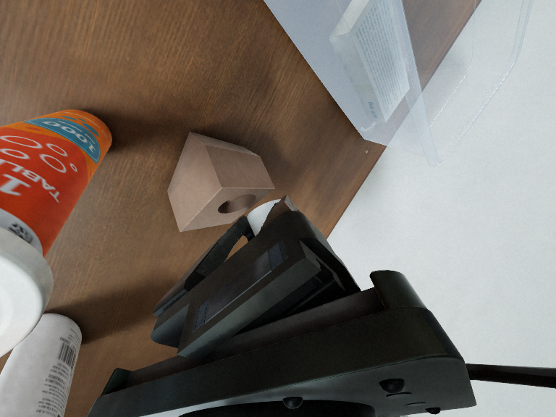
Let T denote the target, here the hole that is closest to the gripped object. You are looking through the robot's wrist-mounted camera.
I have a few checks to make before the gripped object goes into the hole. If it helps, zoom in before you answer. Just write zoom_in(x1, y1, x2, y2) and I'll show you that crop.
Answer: zoom_in(190, 120, 320, 250)
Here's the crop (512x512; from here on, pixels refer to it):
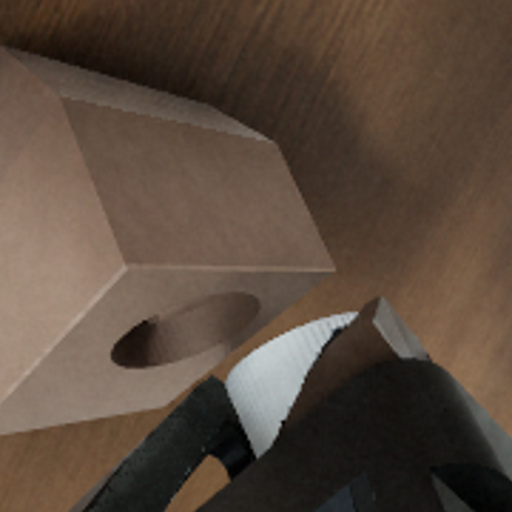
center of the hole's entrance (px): (188, 332)
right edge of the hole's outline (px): (260, 302)
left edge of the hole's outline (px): (113, 363)
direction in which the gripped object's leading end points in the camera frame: [-0.42, -0.87, 0.27]
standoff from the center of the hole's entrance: 15.0 mm
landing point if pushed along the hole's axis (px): (269, 285)

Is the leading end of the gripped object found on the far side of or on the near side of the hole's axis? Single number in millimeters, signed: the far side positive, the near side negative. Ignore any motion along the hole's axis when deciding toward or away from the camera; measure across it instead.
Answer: -7.1

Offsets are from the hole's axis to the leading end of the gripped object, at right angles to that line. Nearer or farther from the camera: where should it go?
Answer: farther

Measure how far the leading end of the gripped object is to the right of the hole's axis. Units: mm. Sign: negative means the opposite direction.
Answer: 18.1

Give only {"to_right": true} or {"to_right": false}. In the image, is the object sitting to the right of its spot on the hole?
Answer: {"to_right": true}
